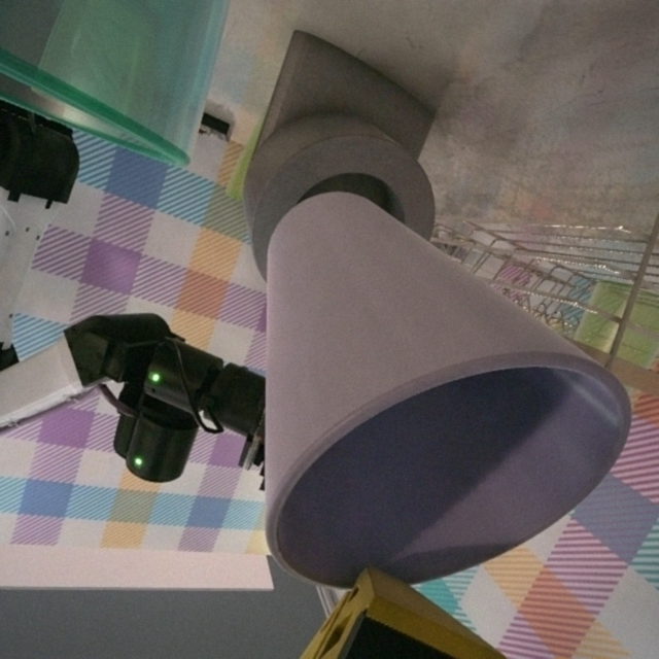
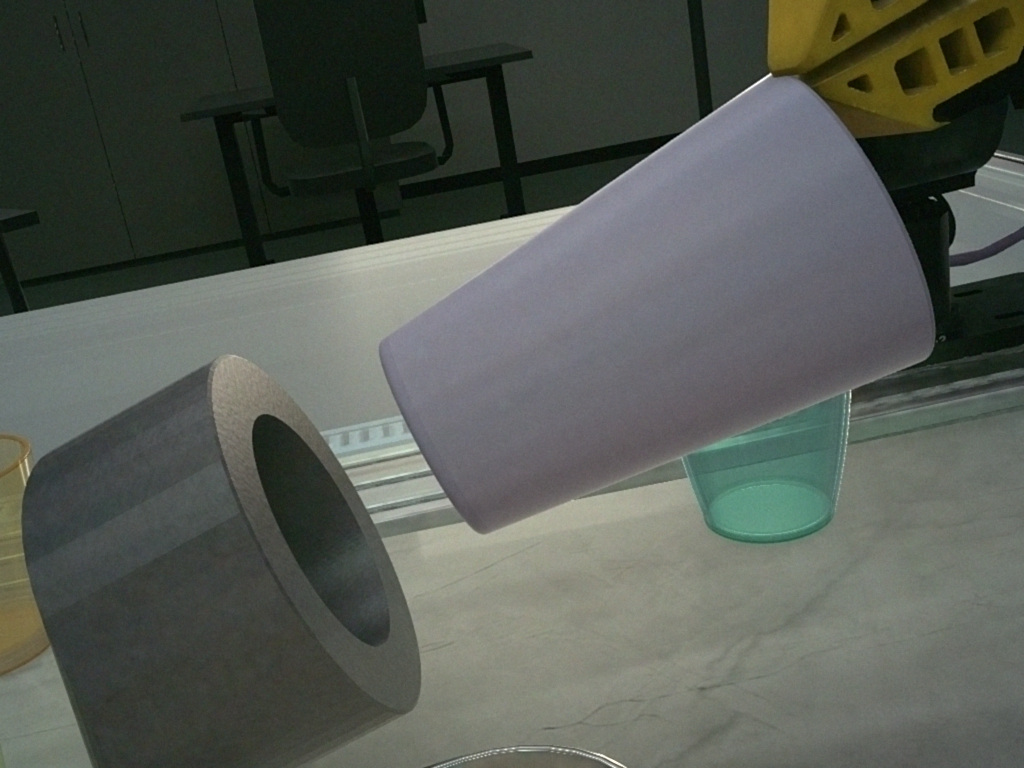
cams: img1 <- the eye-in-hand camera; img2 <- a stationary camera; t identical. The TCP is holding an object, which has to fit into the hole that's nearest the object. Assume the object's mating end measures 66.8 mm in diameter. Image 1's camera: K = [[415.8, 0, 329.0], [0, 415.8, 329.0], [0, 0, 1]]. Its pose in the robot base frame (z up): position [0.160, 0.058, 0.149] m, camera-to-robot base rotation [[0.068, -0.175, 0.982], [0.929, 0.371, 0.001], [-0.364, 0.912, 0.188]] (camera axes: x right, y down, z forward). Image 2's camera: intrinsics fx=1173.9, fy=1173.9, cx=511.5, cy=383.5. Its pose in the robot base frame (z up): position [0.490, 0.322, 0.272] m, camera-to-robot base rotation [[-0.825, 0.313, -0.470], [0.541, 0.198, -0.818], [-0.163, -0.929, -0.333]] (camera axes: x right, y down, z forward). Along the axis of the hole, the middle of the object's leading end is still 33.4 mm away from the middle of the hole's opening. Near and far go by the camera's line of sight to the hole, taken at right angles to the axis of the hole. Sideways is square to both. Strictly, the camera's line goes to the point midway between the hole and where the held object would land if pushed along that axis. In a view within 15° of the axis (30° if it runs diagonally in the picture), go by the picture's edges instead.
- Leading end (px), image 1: (331, 254)
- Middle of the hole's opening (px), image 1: (346, 235)
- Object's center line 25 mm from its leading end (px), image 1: (344, 281)
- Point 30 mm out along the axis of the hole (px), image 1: (362, 261)
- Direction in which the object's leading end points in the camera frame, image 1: [-0.22, -0.59, 0.78]
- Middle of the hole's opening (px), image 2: (324, 528)
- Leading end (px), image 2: (430, 439)
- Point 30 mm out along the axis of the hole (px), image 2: (422, 474)
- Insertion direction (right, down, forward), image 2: [-0.88, 0.48, 0.08]
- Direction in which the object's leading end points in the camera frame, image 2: [-0.88, 0.47, 0.04]
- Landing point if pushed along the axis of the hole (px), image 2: (325, 495)
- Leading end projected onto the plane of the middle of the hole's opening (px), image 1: (316, 225)
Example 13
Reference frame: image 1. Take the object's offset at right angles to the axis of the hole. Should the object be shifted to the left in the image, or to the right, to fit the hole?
It should be shifted to the right.
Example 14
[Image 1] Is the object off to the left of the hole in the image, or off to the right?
It's off to the left.
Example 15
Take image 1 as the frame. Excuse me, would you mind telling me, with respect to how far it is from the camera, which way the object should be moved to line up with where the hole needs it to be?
Farther from the camera
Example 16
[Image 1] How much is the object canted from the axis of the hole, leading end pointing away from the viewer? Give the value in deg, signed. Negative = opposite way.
2
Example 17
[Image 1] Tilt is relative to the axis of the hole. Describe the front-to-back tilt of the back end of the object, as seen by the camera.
Leaning toward the camera
